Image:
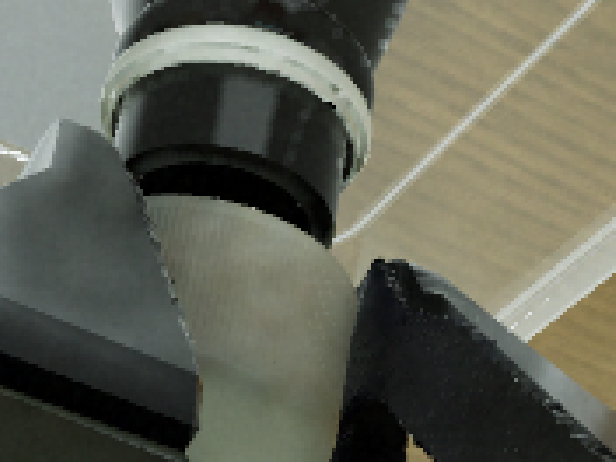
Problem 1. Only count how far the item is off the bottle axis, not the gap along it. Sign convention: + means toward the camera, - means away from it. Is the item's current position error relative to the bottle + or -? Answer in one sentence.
The error is +.
